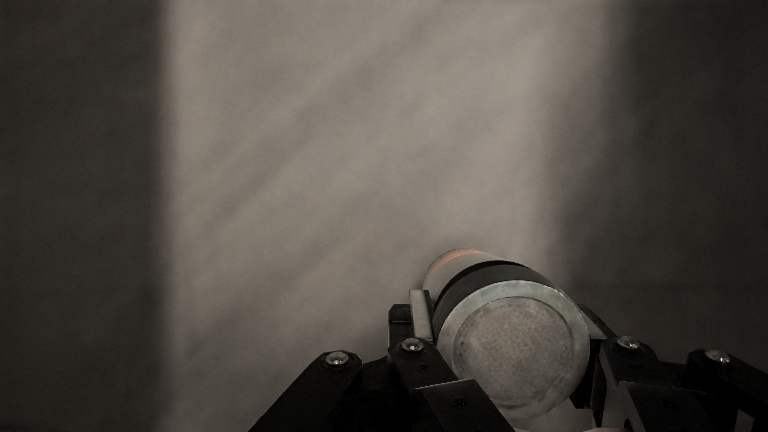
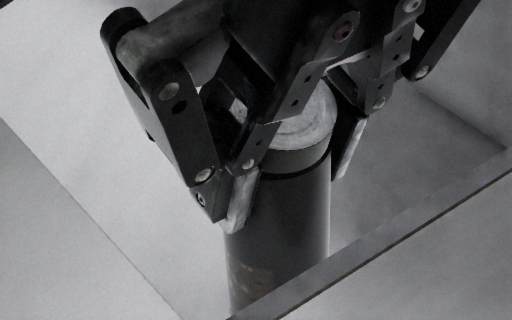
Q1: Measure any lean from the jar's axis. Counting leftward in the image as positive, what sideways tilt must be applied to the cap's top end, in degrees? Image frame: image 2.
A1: 11.3°
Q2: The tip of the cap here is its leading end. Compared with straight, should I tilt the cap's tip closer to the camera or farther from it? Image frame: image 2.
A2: Closer to the camera.
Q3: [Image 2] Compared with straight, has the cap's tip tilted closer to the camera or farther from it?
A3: Farther from the camera.
